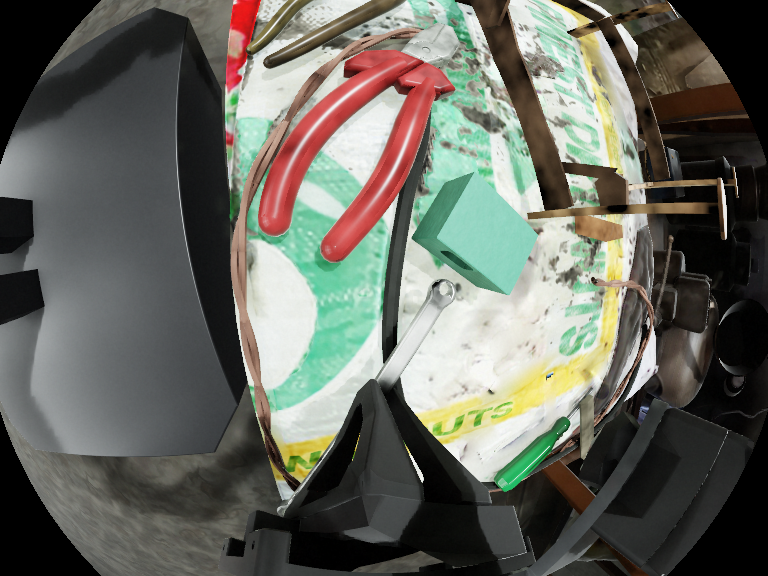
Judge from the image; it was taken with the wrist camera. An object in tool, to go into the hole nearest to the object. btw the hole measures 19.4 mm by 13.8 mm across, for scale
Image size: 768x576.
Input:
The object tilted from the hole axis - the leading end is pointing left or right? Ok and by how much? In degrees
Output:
right, 1°
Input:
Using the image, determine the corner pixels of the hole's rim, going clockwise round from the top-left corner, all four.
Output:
(437, 250), (450, 251), (475, 271), (462, 268)
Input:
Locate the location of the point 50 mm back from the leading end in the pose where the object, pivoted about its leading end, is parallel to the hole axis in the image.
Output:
(398, 364)
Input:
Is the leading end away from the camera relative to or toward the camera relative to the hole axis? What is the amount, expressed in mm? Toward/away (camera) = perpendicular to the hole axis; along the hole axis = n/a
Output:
Unclear from this view: probably between 16 mm toward and 5 mm toward. I'd look again from closer, or from another side.
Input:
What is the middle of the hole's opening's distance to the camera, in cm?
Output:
15.3 cm
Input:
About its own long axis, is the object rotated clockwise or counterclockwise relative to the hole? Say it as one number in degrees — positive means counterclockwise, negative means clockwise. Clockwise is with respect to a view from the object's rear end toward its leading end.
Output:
15
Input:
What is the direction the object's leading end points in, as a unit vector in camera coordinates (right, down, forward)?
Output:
[0.53, -0.85, -0.02]
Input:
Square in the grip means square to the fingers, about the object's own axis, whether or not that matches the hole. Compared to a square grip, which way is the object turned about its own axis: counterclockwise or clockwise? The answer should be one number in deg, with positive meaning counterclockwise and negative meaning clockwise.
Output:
13
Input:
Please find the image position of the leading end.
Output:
(448, 280)
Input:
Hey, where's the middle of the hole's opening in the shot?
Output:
(456, 260)
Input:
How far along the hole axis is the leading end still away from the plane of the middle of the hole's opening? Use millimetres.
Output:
13 mm
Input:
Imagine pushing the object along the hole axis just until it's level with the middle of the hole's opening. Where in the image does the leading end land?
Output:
(461, 259)
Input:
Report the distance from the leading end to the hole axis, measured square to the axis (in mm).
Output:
7 mm
